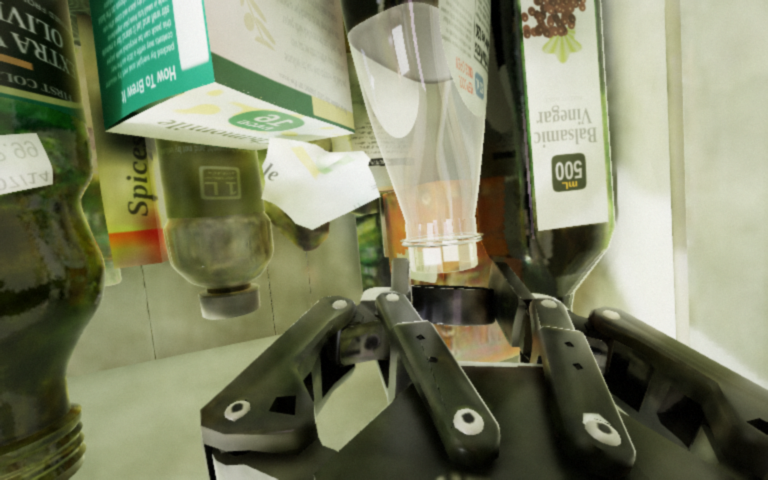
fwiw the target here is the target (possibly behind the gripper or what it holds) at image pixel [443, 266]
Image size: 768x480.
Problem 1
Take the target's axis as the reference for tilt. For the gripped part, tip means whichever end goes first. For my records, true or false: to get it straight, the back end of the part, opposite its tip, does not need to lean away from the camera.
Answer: False

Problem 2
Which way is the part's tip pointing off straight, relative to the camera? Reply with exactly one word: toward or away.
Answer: away

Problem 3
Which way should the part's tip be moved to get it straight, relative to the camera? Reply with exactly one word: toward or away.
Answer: toward

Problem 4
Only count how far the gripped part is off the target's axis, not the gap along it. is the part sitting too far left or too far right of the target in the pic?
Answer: too far right

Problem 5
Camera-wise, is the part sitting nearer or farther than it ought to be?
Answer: nearer

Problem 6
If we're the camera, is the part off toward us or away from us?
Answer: toward us

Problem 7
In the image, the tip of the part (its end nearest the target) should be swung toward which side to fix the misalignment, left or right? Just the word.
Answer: left
